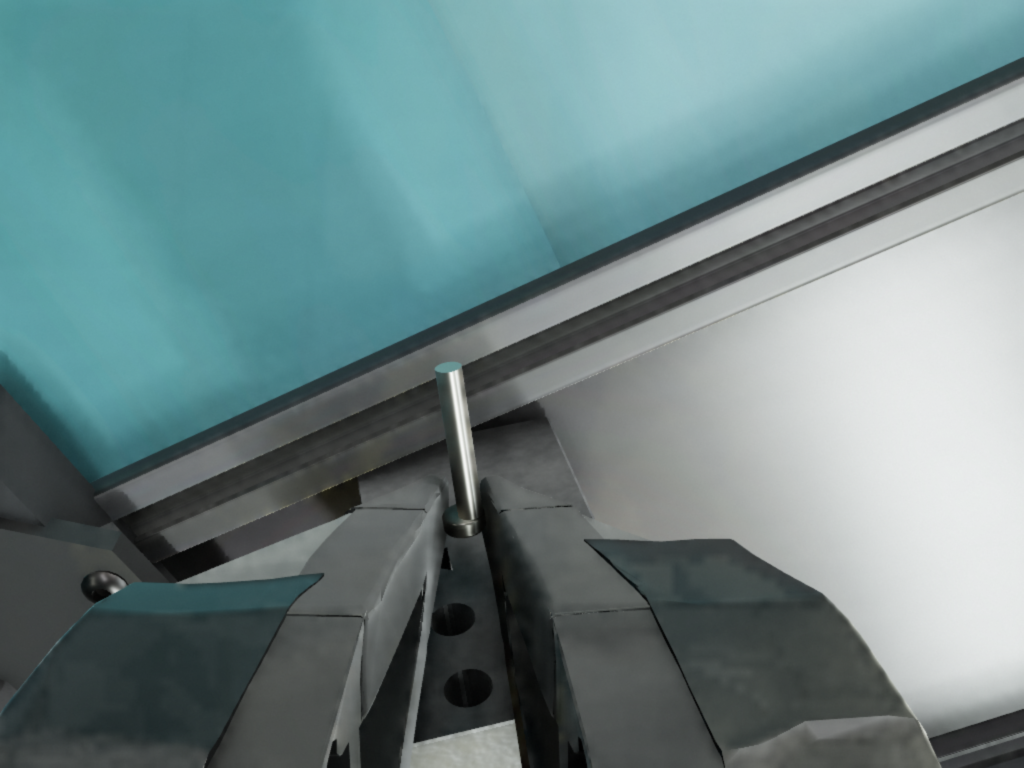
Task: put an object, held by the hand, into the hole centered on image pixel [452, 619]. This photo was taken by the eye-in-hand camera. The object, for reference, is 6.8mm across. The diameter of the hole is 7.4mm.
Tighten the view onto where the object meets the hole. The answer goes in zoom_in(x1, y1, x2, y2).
zoom_in(240, 338, 670, 768)
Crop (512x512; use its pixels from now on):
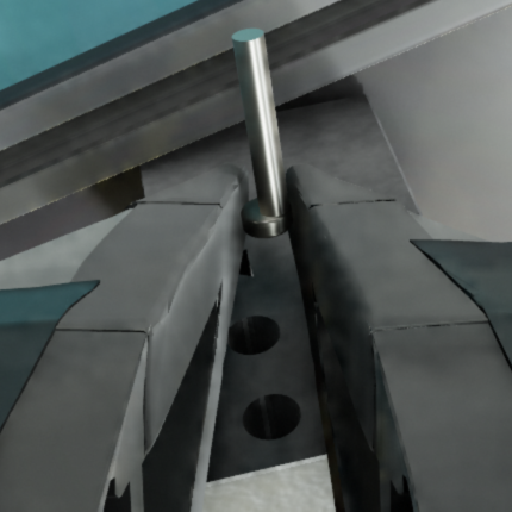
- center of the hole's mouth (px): [253, 334]
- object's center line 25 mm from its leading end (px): [241, 57]
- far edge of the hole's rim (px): [250, 316]
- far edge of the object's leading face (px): [266, 213]
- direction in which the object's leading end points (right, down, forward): [0.11, 0.91, 0.40]
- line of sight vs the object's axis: 58°
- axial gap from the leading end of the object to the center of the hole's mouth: 14.3 mm
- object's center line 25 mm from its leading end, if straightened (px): [243, 68]
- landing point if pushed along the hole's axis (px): [281, 305]
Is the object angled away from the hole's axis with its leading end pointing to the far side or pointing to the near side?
near side
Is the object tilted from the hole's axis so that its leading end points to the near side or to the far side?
near side
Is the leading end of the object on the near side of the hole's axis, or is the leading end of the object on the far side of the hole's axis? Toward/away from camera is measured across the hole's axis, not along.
far side
